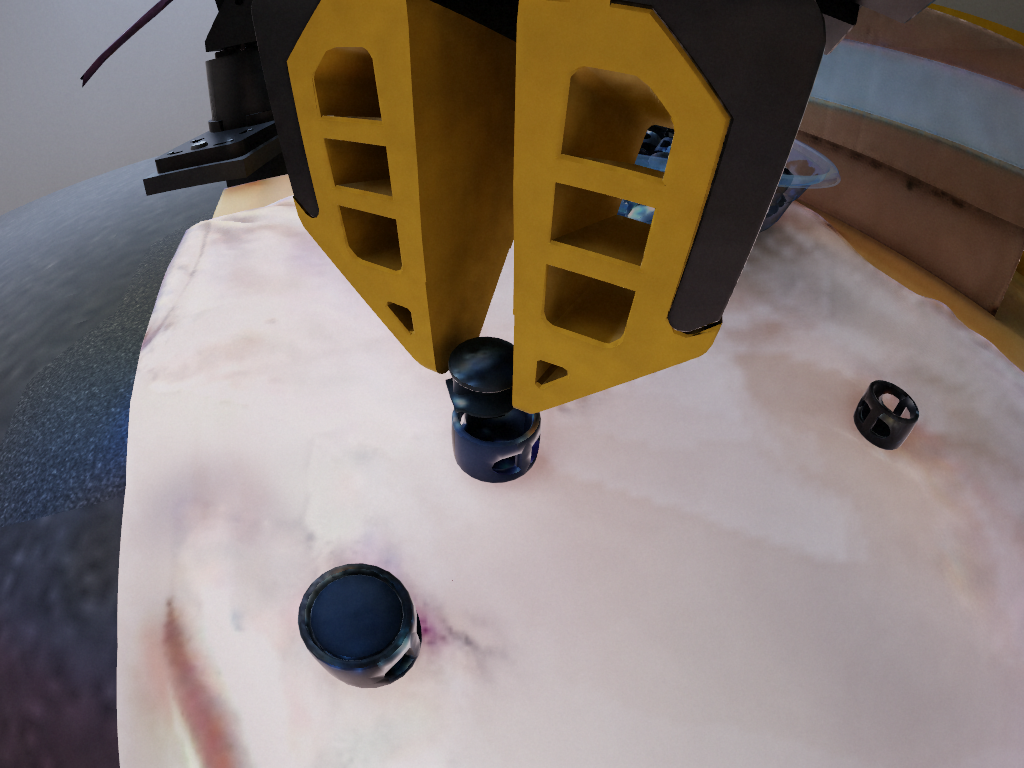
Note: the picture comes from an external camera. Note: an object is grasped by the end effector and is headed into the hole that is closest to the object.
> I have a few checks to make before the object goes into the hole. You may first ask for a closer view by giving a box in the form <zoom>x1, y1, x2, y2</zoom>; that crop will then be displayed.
<zoom>390, 320, 580, 510</zoom>
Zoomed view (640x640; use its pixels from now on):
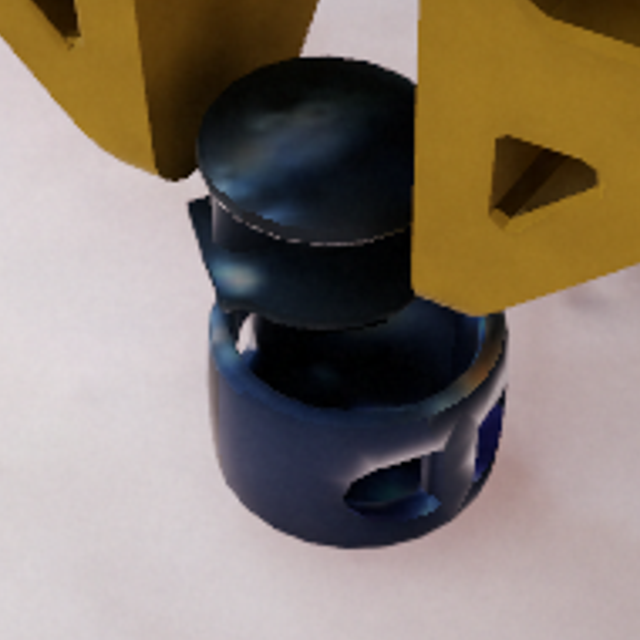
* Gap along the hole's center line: 3.2 mm
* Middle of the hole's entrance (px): (358, 317)
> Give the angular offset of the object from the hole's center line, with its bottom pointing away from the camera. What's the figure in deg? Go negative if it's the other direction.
4
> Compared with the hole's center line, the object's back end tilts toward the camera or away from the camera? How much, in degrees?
Toward, 4 deg
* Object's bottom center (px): (322, 240)
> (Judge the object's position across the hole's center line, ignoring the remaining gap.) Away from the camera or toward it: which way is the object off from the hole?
away
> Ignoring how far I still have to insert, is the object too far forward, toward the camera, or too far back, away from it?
It's too far back.
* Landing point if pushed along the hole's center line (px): (321, 284)
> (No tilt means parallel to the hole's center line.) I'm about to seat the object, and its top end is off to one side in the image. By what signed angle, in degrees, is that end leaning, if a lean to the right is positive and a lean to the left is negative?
2°
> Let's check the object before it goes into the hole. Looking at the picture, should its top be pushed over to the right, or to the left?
Left
